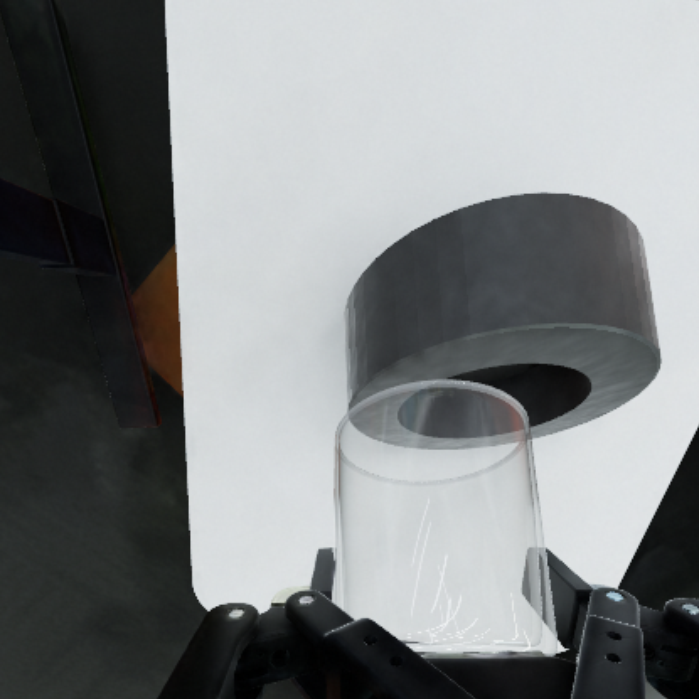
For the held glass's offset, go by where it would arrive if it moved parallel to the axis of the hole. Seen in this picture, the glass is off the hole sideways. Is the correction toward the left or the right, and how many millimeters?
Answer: Toward the right, 27 mm
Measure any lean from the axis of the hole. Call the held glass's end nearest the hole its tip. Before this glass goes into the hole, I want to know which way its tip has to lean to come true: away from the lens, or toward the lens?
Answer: Toward the lens
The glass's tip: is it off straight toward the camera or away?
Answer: Away, by 13.7°.
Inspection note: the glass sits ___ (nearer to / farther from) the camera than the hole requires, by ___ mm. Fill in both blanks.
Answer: Nearer to, 18 mm
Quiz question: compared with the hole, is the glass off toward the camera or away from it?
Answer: Toward it
